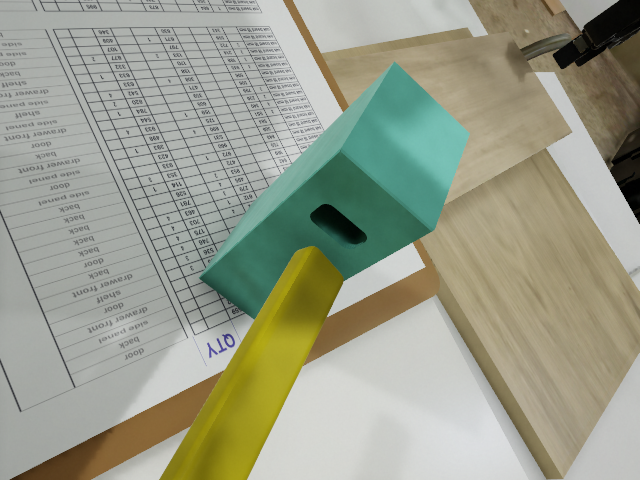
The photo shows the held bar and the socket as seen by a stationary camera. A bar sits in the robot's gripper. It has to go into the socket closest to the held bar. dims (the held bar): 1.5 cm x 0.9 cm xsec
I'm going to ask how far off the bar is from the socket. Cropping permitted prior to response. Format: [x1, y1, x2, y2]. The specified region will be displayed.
[130, 140, 470, 480]
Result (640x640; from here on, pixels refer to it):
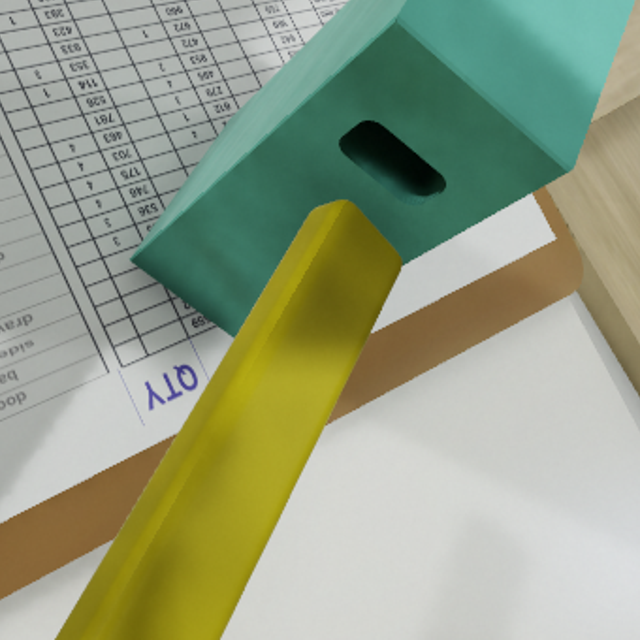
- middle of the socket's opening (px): [392, 164]
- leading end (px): [361, 231]
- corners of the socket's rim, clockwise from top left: [332, 144], [369, 114], [453, 185], [412, 210]
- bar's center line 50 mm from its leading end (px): [194, 539]
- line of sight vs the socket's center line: 50°
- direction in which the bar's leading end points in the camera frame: [0.39, -0.68, 0.62]
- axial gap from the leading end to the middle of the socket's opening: 12 mm
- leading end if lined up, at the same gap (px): [361, 221]
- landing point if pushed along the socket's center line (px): [391, 174]

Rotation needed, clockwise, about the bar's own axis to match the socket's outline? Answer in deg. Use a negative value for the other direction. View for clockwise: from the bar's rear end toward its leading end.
-13

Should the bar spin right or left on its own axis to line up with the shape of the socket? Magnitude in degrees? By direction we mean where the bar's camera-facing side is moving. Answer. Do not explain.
left, 13°

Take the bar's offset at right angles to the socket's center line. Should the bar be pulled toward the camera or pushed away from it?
pulled

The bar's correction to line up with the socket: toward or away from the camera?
Toward

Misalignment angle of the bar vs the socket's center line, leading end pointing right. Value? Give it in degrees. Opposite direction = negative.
0

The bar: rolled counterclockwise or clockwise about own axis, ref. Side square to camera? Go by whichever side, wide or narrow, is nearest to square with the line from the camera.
clockwise

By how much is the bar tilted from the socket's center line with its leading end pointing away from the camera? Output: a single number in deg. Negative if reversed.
1
